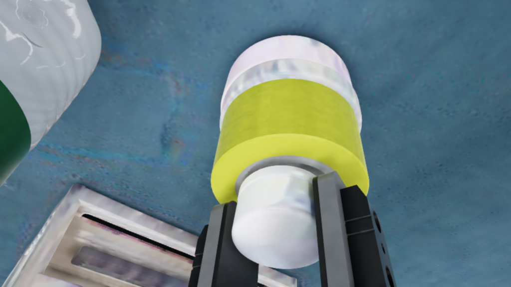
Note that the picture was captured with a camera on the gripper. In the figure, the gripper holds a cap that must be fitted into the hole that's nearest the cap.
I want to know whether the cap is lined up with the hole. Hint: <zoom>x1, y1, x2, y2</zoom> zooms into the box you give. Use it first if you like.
<zoom>190, 90, 380, 280</zoom>
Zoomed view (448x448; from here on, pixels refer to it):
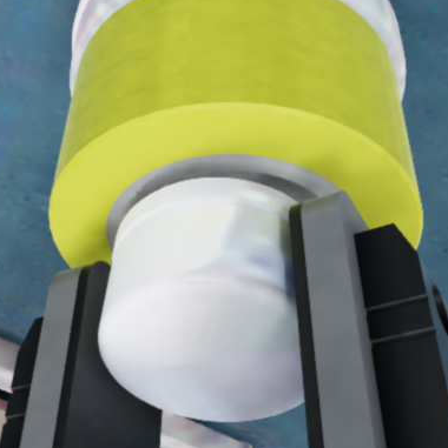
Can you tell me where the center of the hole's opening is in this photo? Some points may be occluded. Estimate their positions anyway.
(231, 238)
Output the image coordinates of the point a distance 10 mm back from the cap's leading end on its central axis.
(217, 305)
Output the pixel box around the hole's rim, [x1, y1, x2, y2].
[128, 169, 338, 294]
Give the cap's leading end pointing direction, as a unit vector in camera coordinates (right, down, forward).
[0.10, -0.64, 0.76]
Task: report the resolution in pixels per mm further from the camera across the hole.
3.9
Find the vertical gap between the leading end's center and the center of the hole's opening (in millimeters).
5
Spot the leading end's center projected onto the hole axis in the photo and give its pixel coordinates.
(231, 267)
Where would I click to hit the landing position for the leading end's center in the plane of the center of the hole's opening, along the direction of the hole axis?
(220, 219)
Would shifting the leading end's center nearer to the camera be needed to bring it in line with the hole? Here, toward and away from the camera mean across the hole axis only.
No
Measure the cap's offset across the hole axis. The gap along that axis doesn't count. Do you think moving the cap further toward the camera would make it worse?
Yes
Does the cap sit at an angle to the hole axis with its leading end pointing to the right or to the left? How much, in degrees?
1 degree right
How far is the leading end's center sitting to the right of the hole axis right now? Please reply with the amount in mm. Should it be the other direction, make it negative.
-2
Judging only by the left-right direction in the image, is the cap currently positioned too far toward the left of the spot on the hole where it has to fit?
Yes
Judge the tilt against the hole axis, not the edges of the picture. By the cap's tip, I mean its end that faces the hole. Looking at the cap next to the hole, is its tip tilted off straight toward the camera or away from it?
Its tip is tilted off away from the camera.
